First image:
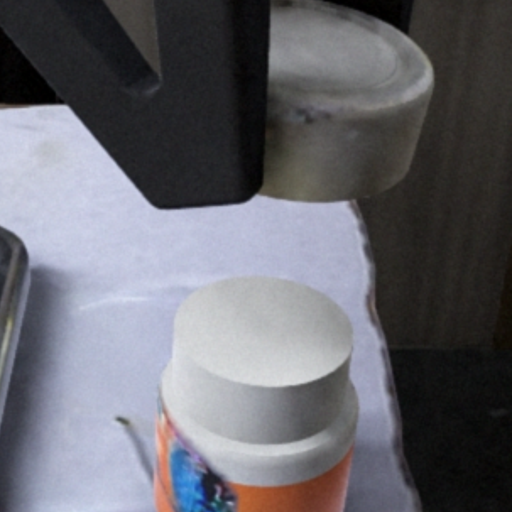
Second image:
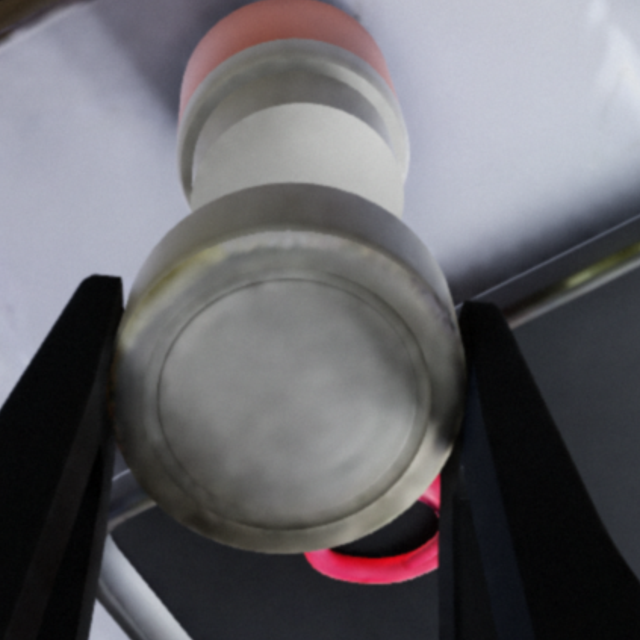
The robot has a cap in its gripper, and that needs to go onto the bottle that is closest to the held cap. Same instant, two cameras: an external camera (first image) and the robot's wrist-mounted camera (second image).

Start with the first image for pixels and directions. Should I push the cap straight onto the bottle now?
No. Swing the cap's back end 6° left, pivoting on its leading end. Then guide it straight on.
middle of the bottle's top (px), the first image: x=262, y=328
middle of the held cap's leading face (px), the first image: x=280, y=135
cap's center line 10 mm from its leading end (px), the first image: x=294, y=62
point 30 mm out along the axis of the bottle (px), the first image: x=273, y=133
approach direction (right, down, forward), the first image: [0.02, 0.83, 0.55]
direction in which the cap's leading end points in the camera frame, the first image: [-0.09, 0.83, 0.55]
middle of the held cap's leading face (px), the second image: x=290, y=340
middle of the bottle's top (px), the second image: x=299, y=204
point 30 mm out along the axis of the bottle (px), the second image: x=310, y=348
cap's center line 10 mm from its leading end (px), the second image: x=286, y=392
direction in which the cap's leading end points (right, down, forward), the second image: [-0.04, -0.35, 0.94]
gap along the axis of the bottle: 28.8 mm
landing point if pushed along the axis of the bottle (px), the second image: x=282, y=203
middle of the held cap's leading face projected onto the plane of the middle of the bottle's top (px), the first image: x=270, y=321
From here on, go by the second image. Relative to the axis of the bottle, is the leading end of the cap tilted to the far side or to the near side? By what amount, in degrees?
far side, 6°
